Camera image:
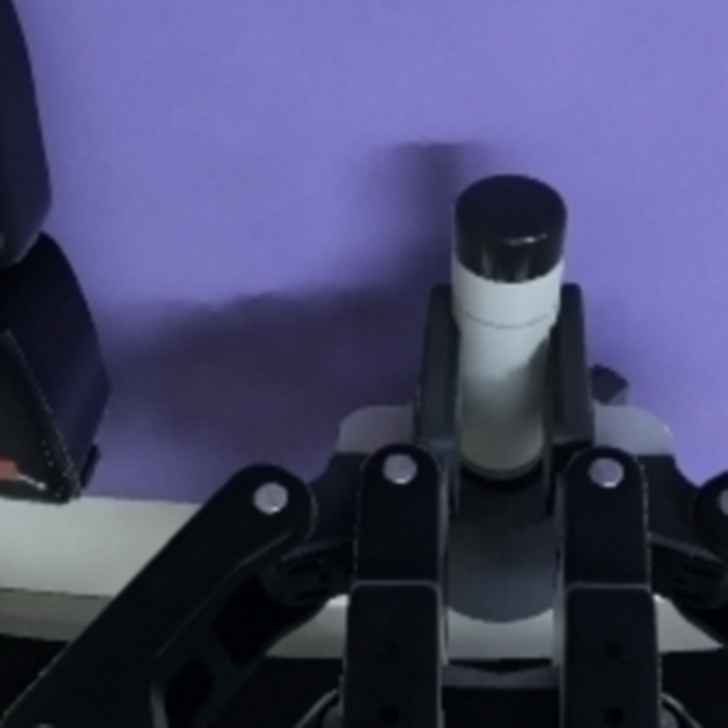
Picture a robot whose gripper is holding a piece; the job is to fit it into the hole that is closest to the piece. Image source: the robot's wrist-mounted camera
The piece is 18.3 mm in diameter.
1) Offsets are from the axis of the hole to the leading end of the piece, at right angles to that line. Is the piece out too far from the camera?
No

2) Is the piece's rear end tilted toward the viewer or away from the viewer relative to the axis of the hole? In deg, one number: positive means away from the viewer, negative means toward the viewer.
-5

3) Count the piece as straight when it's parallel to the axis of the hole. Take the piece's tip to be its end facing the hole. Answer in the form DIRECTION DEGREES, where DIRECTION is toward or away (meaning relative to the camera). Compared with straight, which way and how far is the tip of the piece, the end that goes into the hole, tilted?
away 5
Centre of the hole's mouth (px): (502, 455)
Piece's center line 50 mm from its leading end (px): (508, 252)
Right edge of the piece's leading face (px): (544, 445)
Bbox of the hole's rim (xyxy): [454, 421, 550, 492]
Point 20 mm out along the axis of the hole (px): (504, 385)
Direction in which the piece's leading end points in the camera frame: [-0.06, 0.72, 0.69]
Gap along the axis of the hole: 5.8 mm
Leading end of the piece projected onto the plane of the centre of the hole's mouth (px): (498, 463)
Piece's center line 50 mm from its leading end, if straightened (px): (505, 237)
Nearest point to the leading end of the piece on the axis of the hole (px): (503, 436)
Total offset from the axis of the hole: 2.4 mm
